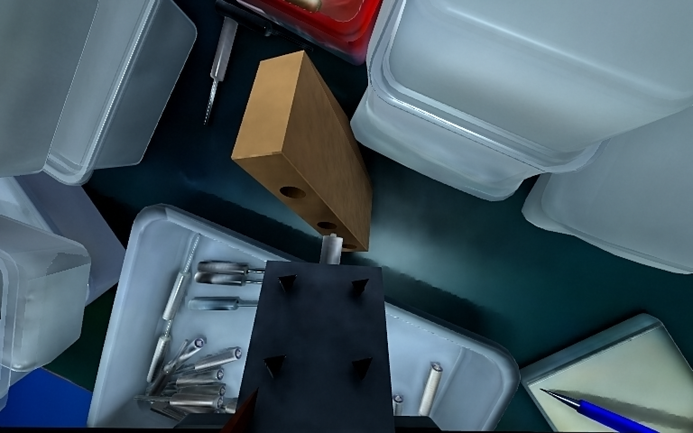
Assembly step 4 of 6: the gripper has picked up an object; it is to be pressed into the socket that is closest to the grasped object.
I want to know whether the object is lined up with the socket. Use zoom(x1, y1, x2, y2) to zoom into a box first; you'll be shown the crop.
zoom(270, 200, 370, 300)
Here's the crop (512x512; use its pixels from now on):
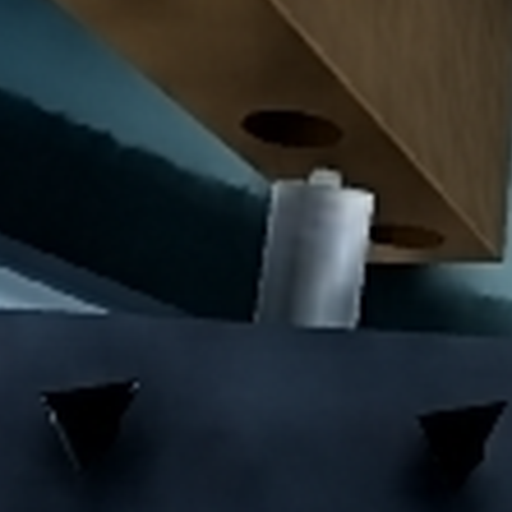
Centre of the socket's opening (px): (292, 129)
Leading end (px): (326, 169)
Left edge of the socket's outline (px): (240, 123)
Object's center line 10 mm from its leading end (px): (313, 265)
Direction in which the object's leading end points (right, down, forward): [0.13, -0.98, 0.13]
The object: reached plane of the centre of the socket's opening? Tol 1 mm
No
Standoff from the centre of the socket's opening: 6 mm
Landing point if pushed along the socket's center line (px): (332, 120)
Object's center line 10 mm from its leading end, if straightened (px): (315, 262)
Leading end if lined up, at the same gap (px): (286, 177)
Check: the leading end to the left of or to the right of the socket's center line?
Right
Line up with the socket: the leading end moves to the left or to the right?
Left
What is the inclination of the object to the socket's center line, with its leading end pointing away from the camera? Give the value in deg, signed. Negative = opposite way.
-15
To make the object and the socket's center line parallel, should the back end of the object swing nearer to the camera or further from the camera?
Nearer
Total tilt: 15°
